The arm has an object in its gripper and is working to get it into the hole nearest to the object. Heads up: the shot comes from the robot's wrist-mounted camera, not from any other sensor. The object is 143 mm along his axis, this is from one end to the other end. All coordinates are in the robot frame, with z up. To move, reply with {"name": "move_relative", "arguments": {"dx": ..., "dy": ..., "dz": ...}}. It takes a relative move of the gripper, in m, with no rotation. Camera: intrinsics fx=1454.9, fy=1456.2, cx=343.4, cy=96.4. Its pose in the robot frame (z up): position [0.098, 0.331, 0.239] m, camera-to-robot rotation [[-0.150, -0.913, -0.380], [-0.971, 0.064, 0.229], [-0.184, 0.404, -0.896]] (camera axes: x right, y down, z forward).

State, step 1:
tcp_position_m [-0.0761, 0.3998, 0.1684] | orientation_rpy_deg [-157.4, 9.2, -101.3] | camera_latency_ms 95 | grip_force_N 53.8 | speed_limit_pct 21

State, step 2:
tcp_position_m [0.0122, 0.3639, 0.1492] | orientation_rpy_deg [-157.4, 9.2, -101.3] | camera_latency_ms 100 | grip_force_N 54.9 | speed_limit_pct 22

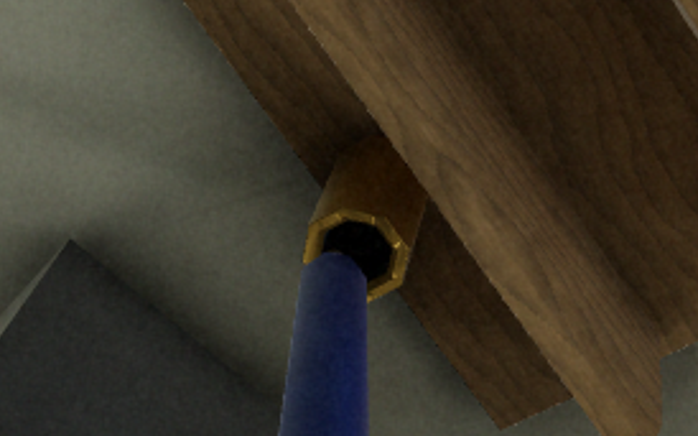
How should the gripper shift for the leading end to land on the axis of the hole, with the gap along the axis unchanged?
{"name": "move_relative", "arguments": {"dx": -0.0003, "dy": -0.0034, "dz": 0.0000}}
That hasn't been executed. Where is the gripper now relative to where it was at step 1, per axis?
[0.0883, -0.0359, -0.0192]
